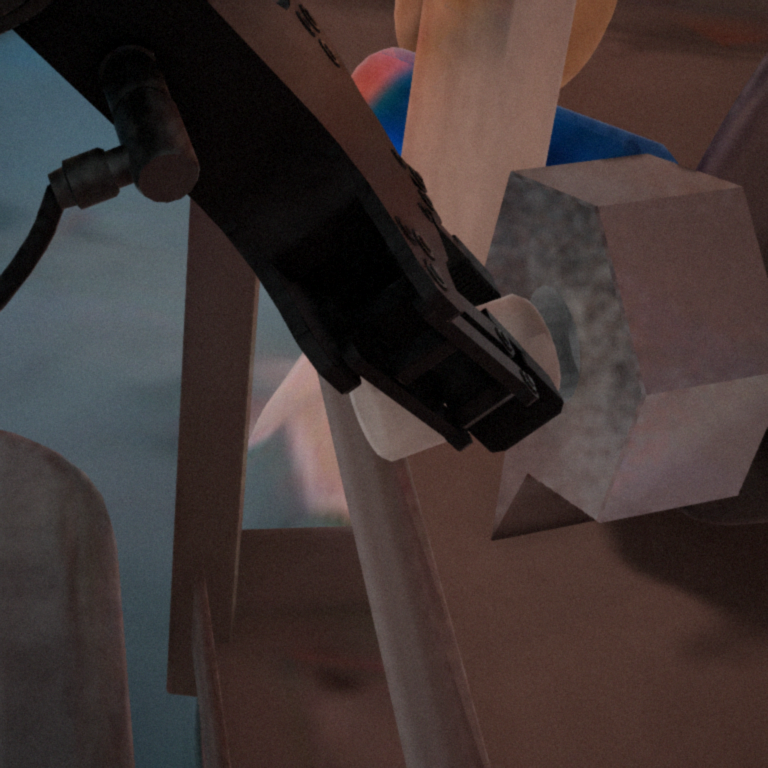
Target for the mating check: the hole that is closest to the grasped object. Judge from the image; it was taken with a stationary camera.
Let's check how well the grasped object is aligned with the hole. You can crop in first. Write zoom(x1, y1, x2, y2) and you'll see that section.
zoom(350, 160, 670, 480)
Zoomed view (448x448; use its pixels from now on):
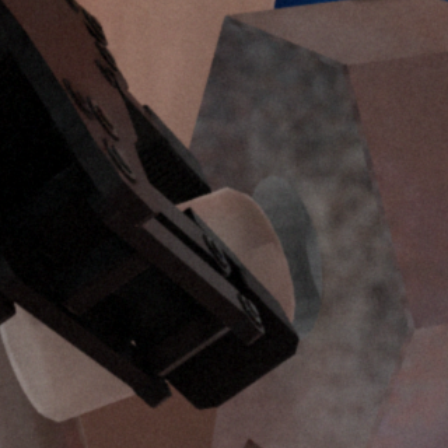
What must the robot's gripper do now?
Tilt the grasped object's back end 10 degrees toward the top of the picture and 5 degrees toward the viewer, pivoting on its leading end. Shift the grasped object 1 mm away from the viewer. Then push it straight in.
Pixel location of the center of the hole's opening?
(283, 258)
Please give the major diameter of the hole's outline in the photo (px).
166 px
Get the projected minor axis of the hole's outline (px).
72 px
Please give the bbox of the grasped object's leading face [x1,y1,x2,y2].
[223, 185, 298, 337]
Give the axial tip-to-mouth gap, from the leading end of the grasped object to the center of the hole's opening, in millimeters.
4 mm
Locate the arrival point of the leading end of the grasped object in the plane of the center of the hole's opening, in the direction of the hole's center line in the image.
(284, 257)
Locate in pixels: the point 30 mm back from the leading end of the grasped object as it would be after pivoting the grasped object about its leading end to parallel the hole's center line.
(74, 292)
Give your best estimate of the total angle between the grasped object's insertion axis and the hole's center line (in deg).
11 degrees
